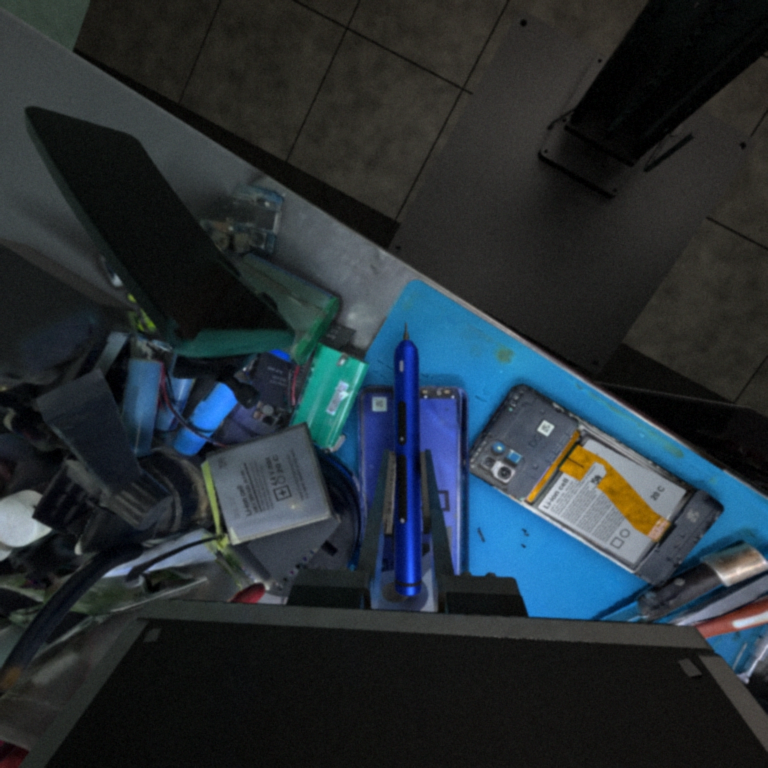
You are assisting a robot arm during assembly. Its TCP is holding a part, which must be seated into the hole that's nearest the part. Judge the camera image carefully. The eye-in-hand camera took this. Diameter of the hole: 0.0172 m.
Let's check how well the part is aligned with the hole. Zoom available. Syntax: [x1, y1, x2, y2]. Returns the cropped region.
[330, 450, 520, 640]
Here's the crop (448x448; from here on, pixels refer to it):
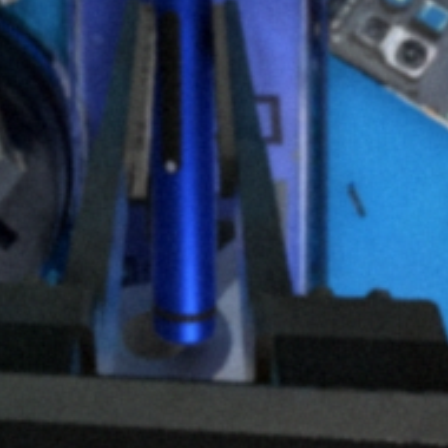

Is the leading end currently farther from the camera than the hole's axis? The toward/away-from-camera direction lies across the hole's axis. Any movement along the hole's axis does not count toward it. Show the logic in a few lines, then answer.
Leading end at (184, 332), hole at (154, 334)
Gap along the axis ≈ 4.2 mm
Pushed straight in, it lands at (184, 347)
Its miss has a component of 12.5 px closer to the camera
Scale that way ≈ 2.94 px/mm
Offset = 12.5 / 2.94 = 4.3 mm
Final answer: no

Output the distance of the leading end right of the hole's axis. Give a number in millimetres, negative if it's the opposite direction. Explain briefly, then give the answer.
Leading end at (184, 332), hole at (154, 334)
Gap along the axis ≈ 4.2 mm
Pushed straight in, it lands at (184, 347)
Its miss has a component of 30.0 px right
Scale that way ≈ 3.93 px/mm
Offset = 30.0 / 3.93 = 7.6 mm
Final answer: 7.6

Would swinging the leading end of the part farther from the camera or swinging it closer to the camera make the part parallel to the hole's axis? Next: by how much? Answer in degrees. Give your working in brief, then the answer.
If it were straight, the part would be seen about 52° from end-on
It's seen about 64° from end-on
Its rear end leans 64 - 52 = 12° farther from the camera, so its leading end points closer to the camera
Final answer: farther, 12°
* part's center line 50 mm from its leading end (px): (182, 125)
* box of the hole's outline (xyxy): [121, 311, 188, 360]
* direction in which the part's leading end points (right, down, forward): [0.00, 0.99, -0.12]
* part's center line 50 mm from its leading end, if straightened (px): (181, 141)
